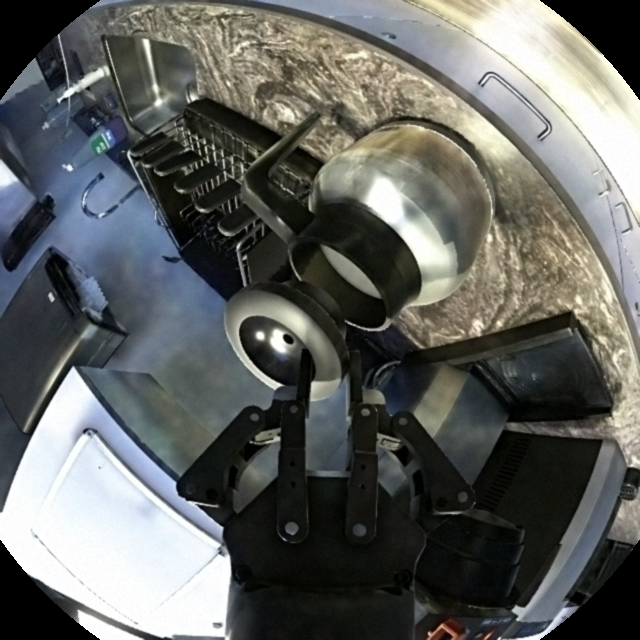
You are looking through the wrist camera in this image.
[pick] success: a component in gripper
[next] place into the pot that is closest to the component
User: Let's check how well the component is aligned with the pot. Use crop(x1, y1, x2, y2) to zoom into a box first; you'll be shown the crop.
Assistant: crop(210, 190, 430, 410)
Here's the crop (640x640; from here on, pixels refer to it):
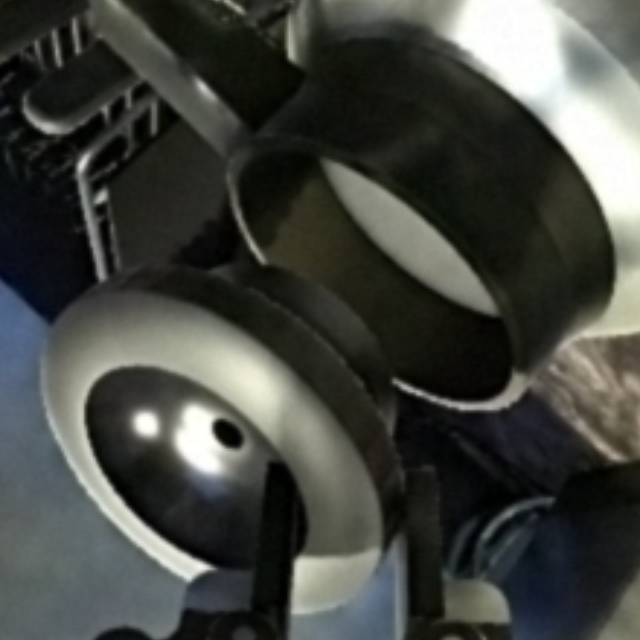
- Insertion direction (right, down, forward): [0.62, -0.73, 0.30]
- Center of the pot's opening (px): (366, 286)
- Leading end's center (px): (280, 374)
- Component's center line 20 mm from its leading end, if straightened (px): (229, 432)
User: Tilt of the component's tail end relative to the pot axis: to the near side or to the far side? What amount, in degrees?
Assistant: 28 degrees to the near side
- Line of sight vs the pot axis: 65 degrees
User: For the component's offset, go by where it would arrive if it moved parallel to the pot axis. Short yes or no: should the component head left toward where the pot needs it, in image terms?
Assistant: No
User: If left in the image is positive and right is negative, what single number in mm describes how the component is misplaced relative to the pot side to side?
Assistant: +1.7 mm
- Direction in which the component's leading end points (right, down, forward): [0.45, -0.55, 0.71]
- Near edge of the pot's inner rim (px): (426, 220)
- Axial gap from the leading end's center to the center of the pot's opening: 33.7 mm
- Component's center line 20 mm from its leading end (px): (239, 420)
